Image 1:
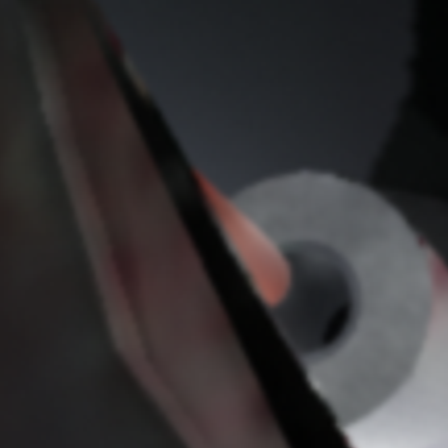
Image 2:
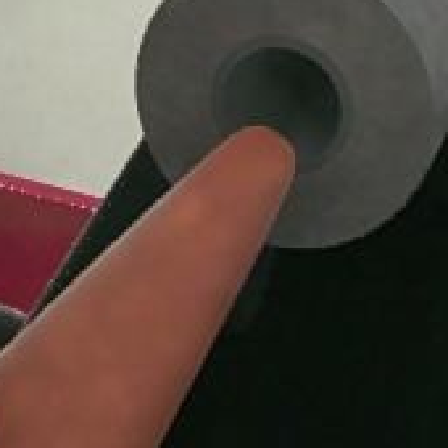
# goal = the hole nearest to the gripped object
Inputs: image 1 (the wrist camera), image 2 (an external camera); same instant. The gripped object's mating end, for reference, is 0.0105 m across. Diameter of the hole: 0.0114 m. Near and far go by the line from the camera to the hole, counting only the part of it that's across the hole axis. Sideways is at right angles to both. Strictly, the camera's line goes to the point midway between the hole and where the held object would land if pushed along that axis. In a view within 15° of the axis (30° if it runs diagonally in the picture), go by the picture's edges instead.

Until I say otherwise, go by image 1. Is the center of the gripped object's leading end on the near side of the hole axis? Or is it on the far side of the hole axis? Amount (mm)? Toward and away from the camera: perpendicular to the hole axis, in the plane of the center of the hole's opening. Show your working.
Image 1: leading end at (263, 280), hole at (299, 303)
Image 2: leading end at (264, 155), hole at (281, 106)
Let g be the gap along the axis, d the offset away from image 1's camera, and s the offset downward in image 1
s ≈ -0.2 mm
In image 1 it looks 4.2 mm out along the axis: 0.28 g + 0.96 d = 4.2
In image 2 it looks 4.1 mm out along the axis: 0.46 g - 0.27 d - 0.85 s = 4.1
Solving: g = 9.5 mm, d = 1.6 mm
=> 1.6 mm to the far side
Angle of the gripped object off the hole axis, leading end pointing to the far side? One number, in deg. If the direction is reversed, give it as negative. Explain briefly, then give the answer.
Leading end at (263, 280)
10 mm back along its center line: (232, 262)
If it were straight, that would be at (234, 263)
The difference has a component of 1.8 px to the far side
At about 10.08 px/mm, that's 1.8 / 10.08 = 0.2 mm
Its tail end leans asin(0.2 / 10) = 1° that way, so its leading end points to the near side
=> -1
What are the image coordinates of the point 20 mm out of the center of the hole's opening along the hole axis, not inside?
(245, 271)
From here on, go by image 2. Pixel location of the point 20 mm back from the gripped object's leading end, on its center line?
(180, 264)
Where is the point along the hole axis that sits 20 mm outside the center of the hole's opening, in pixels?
(204, 196)
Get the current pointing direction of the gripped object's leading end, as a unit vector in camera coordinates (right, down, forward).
[0.20, -0.30, 0.93]
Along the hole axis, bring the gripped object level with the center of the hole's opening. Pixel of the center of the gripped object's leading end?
(296, 115)
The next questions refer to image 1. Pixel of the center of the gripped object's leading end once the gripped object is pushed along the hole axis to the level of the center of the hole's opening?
(287, 294)
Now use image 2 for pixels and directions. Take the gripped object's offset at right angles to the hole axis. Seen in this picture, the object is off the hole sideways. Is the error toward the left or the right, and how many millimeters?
Toward the right, 1.4 mm
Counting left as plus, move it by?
1.4 mm
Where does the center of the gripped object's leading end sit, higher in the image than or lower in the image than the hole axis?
Lower
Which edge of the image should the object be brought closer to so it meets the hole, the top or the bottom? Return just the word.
top
